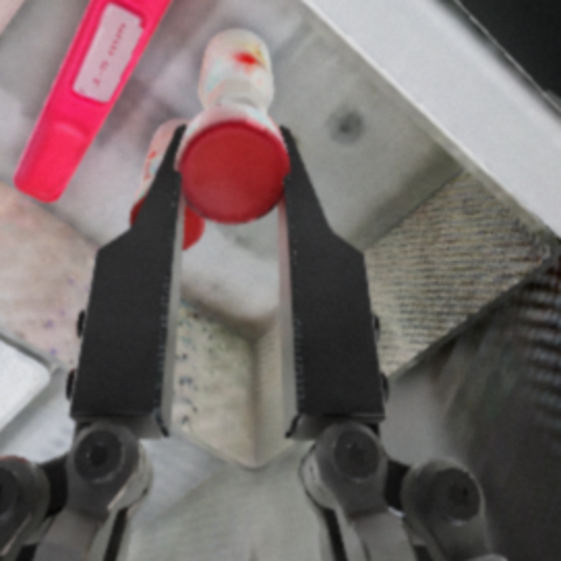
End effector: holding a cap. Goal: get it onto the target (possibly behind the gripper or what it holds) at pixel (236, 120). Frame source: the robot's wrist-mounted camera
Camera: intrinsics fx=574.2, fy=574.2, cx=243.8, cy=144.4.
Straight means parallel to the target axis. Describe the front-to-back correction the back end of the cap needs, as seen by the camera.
Leaning away from the camera
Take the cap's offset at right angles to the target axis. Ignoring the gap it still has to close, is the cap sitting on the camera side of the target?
Yes
